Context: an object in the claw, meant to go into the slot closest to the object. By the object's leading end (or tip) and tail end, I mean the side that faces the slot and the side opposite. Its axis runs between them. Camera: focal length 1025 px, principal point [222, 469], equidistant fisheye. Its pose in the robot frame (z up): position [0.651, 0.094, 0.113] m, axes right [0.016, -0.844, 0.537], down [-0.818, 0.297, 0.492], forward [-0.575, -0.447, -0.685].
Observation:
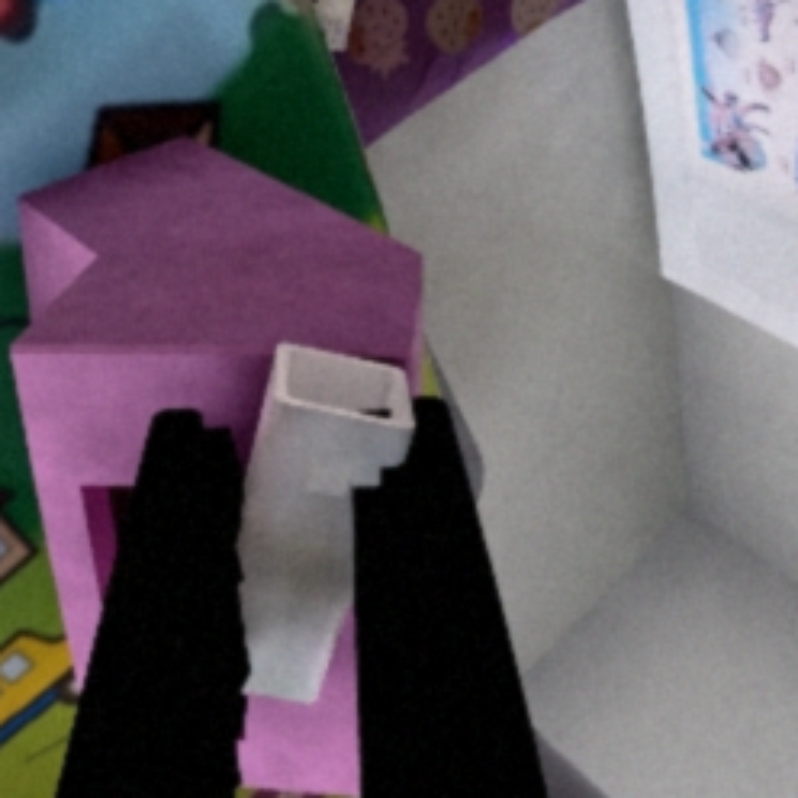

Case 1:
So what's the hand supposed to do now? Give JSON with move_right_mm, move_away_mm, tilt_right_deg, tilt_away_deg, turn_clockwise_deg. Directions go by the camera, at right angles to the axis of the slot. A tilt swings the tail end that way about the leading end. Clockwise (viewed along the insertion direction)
{"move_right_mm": -7.1, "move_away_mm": 20.6, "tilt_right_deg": -8, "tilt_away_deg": 2, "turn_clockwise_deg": -16}
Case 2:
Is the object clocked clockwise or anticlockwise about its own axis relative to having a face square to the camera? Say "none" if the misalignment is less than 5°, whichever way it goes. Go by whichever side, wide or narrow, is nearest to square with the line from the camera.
clockwise
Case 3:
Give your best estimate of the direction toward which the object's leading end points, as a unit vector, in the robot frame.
[-0.07, -0.60, -0.80]
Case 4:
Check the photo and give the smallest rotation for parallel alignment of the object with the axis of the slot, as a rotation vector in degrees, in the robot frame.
[-8, 0, 0]
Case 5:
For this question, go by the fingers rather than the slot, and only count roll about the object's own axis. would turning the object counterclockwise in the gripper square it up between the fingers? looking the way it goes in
yes
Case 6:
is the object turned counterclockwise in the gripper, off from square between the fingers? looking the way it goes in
no
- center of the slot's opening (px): [171, 623]
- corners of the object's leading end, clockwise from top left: [278, 341], [404, 368], [320, 632], [212, 611]
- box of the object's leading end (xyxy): [212, 341, 404, 632]
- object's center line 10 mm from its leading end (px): [300, 574]
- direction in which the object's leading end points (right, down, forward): [0.07, -0.51, 0.86]
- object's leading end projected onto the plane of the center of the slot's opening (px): [308, 474]
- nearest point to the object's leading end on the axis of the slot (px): [160, 650]
